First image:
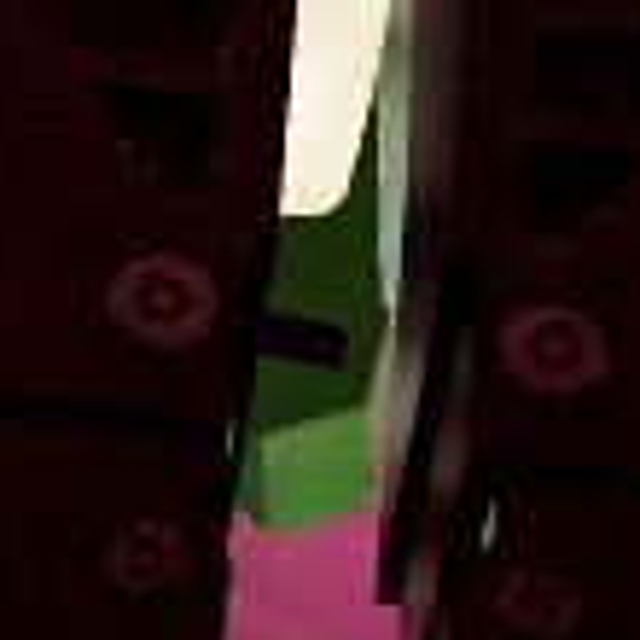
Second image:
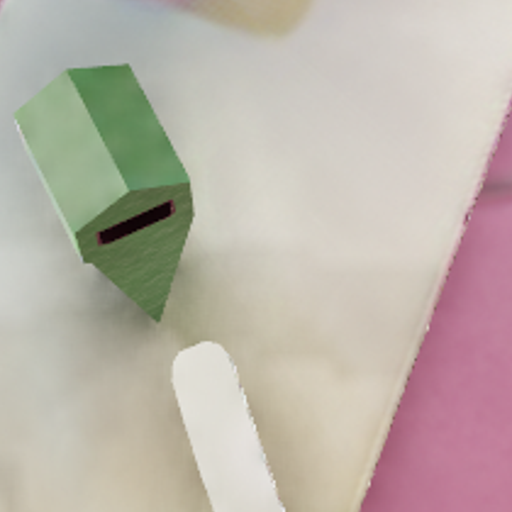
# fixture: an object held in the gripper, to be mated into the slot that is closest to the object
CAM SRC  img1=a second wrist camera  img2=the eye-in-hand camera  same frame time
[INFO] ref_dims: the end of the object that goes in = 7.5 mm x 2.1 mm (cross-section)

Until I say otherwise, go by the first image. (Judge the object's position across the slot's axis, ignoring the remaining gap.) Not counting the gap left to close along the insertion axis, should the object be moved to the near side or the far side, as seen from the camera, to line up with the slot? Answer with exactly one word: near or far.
near

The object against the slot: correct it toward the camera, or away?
toward the camera

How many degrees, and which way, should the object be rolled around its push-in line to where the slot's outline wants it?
15° clockwise.

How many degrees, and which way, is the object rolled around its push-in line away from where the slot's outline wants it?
15° counterclockwise.

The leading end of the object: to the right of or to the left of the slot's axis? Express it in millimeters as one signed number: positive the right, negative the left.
1

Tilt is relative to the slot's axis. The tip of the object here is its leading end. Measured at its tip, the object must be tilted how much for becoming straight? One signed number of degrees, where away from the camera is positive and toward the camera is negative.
+4°

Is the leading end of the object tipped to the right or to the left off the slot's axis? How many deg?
8° left

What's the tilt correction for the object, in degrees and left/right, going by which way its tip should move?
8° right
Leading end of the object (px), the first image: [291, 204]
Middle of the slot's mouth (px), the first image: [287, 337]
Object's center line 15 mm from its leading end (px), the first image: [313, 80]
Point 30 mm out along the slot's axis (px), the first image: [273, 129]
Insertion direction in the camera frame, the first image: [0.02, 0.68, 0.74]
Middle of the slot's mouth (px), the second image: [136, 223]
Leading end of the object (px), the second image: [195, 347]
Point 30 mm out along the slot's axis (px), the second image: [251, 446]
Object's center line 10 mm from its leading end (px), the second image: [224, 428]
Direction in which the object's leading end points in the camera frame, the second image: [-0.34, -0.92, 0.18]
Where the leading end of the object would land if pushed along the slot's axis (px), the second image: [136, 233]
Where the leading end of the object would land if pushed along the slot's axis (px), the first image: [298, 310]

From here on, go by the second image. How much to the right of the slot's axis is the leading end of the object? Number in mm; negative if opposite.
-1

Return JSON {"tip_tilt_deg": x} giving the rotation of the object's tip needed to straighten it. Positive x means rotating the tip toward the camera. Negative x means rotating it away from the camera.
{"tip_tilt_deg": -5}

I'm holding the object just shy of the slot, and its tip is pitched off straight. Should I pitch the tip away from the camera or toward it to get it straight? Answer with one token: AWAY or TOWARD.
AWAY
